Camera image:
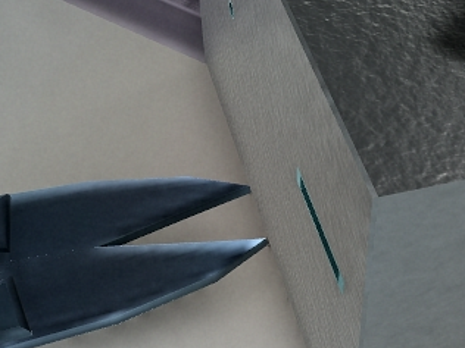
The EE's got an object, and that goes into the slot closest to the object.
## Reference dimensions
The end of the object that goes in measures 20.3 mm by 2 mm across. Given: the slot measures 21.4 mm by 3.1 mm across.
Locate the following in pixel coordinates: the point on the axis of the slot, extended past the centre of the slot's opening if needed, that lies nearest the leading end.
(255, 241)
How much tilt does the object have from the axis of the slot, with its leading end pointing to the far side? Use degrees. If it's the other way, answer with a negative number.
-1
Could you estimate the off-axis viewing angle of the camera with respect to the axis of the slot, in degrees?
78
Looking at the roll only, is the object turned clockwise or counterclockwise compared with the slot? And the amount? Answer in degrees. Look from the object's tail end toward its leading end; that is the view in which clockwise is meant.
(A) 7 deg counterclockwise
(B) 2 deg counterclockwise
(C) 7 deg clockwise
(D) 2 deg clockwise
C
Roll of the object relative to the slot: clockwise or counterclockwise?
Clockwise
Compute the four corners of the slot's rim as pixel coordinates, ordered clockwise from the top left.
(300, 175), (339, 271), (338, 284), (300, 188)
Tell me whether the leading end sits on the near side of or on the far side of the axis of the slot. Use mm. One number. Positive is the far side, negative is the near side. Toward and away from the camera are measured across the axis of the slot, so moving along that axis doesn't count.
-9
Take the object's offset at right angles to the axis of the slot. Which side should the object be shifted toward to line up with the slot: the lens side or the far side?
the far side
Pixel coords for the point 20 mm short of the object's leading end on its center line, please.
(116, 246)
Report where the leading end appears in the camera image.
(258, 215)
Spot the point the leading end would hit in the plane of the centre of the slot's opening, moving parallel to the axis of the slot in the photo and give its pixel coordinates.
(325, 201)
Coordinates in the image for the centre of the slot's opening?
(318, 227)
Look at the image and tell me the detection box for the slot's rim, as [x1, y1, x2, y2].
[300, 175, 339, 284]
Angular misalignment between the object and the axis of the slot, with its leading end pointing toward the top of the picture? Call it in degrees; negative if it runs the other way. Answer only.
1
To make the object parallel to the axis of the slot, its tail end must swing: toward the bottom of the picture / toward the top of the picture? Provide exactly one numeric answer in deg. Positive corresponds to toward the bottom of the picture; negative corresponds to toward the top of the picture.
-1
